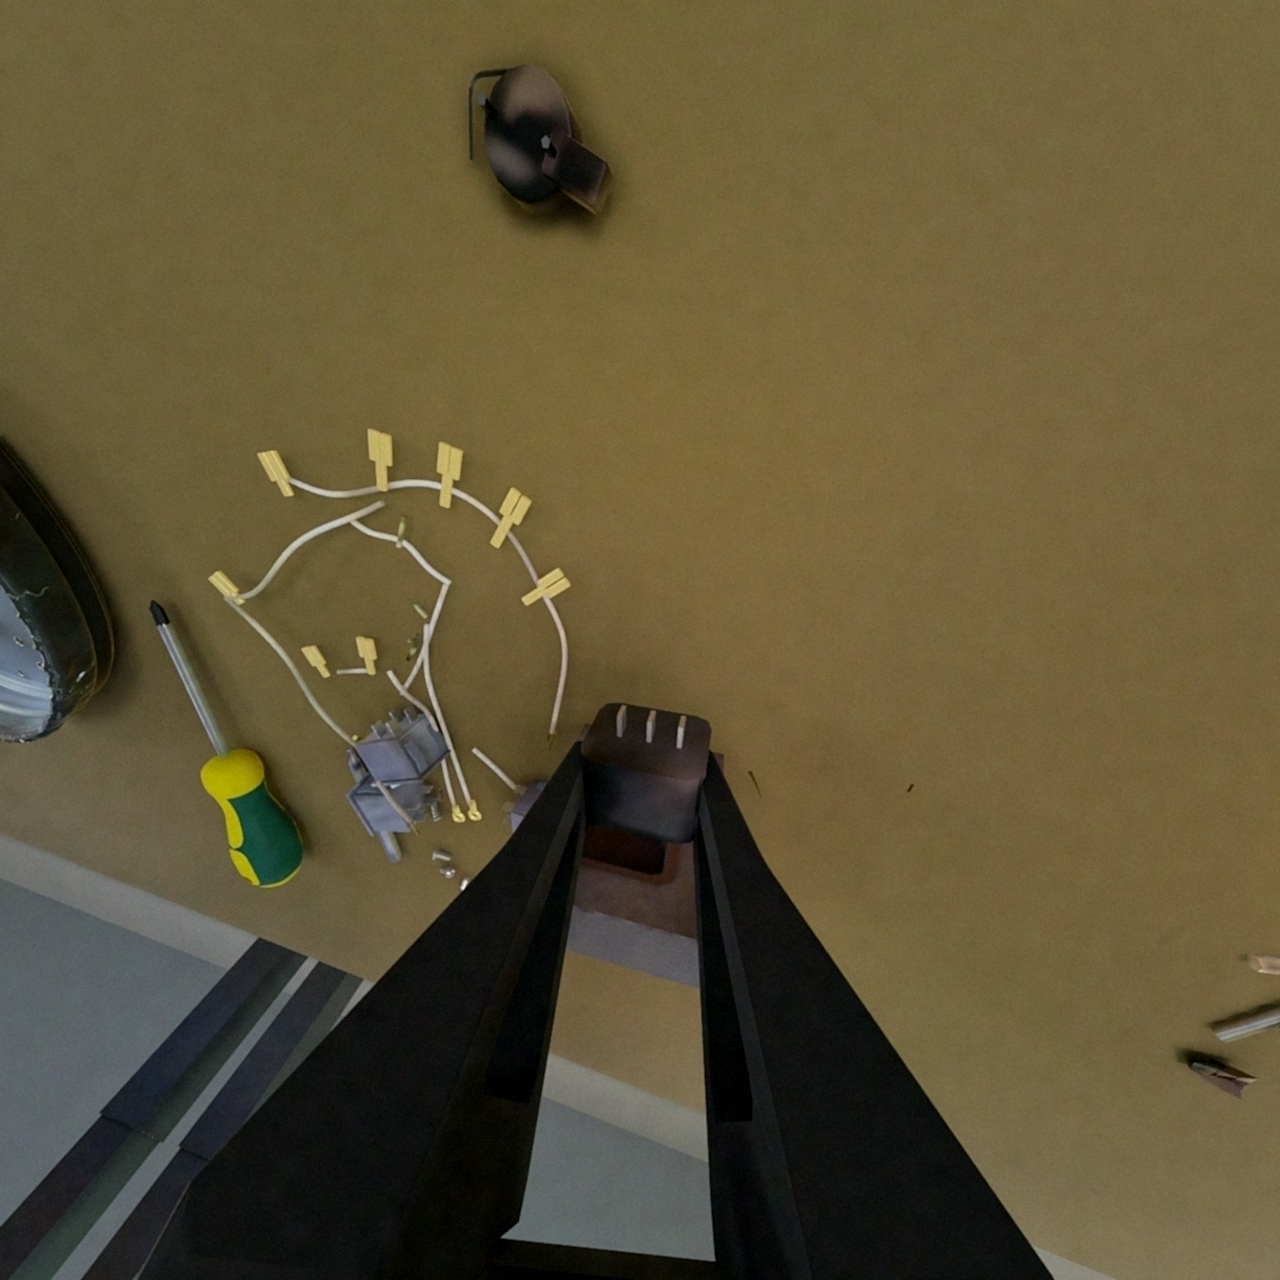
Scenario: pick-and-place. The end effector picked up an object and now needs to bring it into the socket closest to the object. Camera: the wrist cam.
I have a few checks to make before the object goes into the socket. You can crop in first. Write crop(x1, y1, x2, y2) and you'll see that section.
crop(380, 670, 840, 1130)
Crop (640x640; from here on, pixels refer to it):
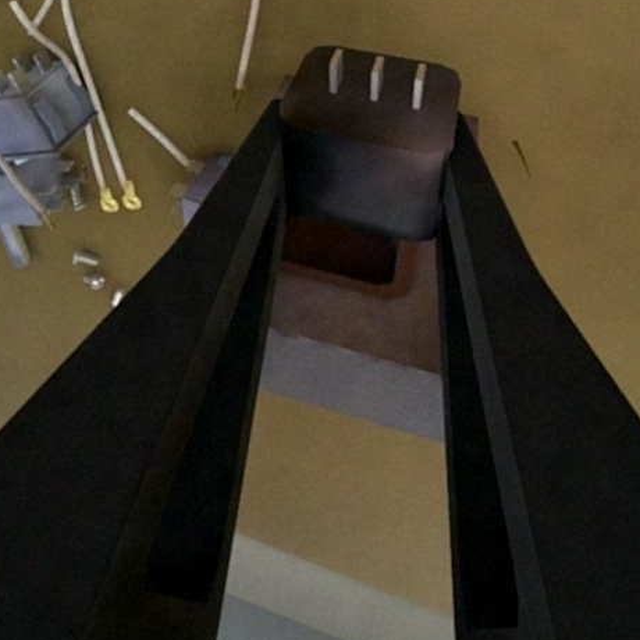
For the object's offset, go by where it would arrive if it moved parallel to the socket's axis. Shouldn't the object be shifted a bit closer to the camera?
No
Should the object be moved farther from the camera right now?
Yes
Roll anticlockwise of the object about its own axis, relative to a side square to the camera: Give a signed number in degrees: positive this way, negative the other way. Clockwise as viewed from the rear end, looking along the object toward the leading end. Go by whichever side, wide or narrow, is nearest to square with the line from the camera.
-11
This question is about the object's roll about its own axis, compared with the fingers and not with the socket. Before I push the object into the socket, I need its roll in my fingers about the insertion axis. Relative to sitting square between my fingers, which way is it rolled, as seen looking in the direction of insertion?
Clockwise
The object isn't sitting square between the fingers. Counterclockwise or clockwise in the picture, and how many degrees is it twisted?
Clockwise, 11°
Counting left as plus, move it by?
4.7 mm
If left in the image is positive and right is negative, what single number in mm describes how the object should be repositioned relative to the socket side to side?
+4.7 mm
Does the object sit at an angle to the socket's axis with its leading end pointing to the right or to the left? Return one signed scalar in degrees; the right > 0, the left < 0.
6
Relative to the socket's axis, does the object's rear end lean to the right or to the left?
left
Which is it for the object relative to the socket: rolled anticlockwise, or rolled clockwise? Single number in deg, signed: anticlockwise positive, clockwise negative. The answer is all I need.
-3
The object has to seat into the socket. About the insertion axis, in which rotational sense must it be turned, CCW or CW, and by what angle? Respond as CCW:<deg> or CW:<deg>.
CCW:3
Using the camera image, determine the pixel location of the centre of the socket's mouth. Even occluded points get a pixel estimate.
[339, 225]
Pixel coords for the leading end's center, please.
[369, 178]
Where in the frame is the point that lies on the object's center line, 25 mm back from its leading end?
[373, 75]
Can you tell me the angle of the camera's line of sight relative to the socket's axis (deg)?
35°
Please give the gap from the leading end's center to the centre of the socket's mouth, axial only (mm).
36.1 mm
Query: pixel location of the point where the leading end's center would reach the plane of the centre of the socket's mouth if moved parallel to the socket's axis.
[349, 289]
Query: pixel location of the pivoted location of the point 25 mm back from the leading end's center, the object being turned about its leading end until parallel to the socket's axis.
[388, 77]
